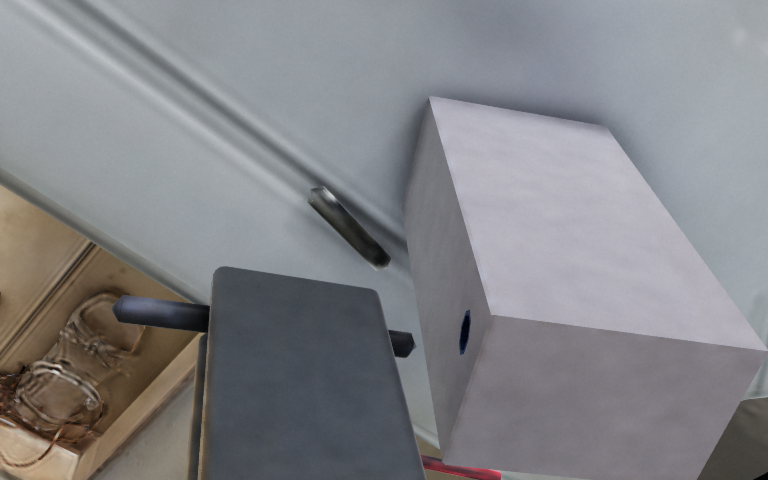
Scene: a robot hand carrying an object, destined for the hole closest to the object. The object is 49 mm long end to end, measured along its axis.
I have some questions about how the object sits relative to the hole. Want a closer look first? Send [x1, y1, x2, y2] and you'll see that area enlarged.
[390, 300, 500, 410]
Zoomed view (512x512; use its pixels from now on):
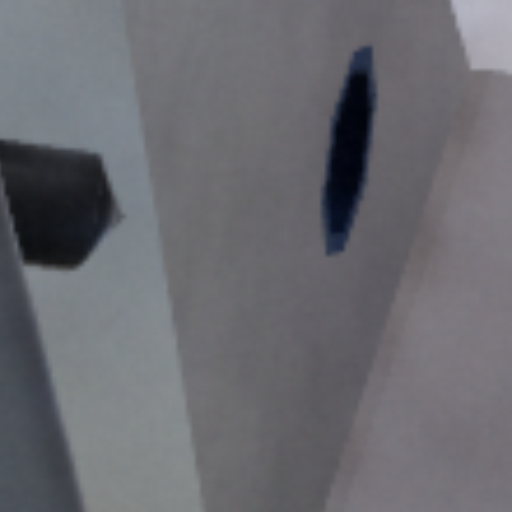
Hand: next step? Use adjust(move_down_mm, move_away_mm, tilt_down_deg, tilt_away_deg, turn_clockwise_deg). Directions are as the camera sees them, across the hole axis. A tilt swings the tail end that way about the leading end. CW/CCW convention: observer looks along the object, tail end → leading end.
adjust(-3.2, -7.4, 0, 7, 0)
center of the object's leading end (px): (124, 216)
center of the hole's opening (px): (348, 150)
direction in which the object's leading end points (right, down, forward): [0.95, 0.16, 0.27]
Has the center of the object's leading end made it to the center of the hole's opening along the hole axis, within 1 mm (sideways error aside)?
no
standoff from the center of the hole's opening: 5.9 mm
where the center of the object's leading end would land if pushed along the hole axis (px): (283, 236)
